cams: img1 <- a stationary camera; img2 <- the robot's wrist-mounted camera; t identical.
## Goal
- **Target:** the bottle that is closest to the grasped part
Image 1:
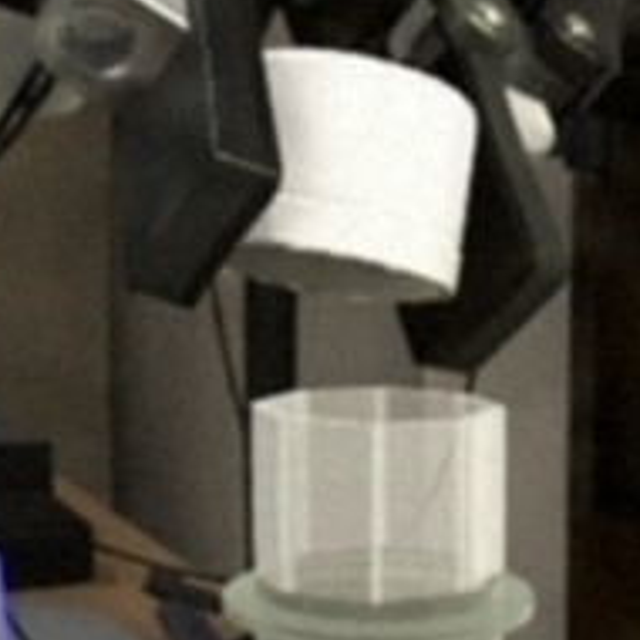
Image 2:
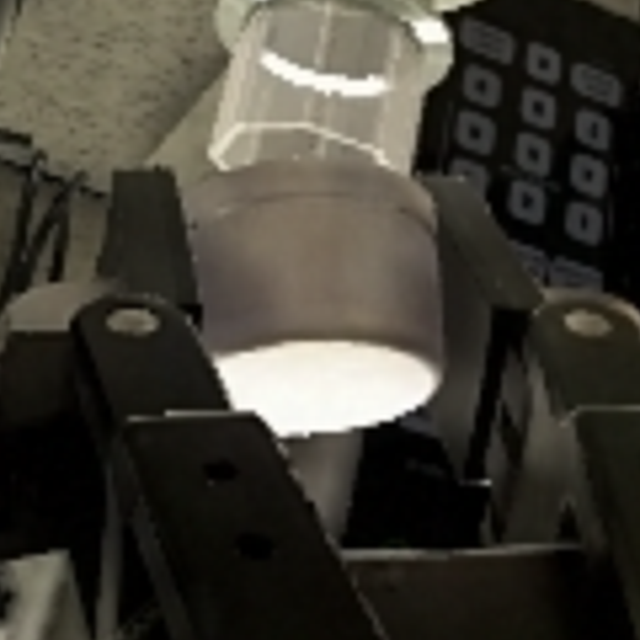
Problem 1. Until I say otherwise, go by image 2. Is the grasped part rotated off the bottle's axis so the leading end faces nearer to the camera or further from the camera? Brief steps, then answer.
If it were straight, the grasped part would be seen about 66° from end-on
It's seen about 64° from end-on
Its rear end leans 66 - 64 = 2° nearer to the camera, so its leading end points further from the camera
Final answer: further
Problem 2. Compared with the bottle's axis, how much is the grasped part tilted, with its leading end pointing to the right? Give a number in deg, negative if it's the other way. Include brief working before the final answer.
Leading end at [301, 218]
20 mm back along its center line: [308, 377]
If it were straight, that would be at [265, 375]
The difference has a component of 41.8 px to the right
At about 8.84 px/mm, that's 41.8 / 8.84 = 4.7 mm
Its rear end leans asin(4.7 / 20) = 14° that way, so its leading end points to the left
Final answer: -14
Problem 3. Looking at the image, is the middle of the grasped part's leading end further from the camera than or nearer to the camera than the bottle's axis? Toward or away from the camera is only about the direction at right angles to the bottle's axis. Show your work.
Image 2: leading end at [301, 218], bottle at [306, 171]
Image 1: leading end at [313, 278], bottle at [377, 405]
Let g be the gap along the axis, d the offset away from image 2's camera, and s the offset to the right in image 2
s ≈ 0.7 mm
In image 2 it looks 5.6 mm out along the axis: 0.9 g + 0.44 d = 5.6
In image 1 it looks -7.4 mm across the axis (right is positive): 0.6 d + 0.8 s = -7.4
Solving: g = 12.7 mm, d = -13.3 mm
Final answer: nearer
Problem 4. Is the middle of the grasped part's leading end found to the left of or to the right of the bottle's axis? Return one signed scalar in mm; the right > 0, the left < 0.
0.7
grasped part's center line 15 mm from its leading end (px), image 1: [338, 149]
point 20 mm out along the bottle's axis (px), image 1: [380, 213]
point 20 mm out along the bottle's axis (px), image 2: [274, 312]
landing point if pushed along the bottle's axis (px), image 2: [321, 126]
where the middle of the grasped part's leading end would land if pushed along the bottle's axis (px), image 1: [312, 389]
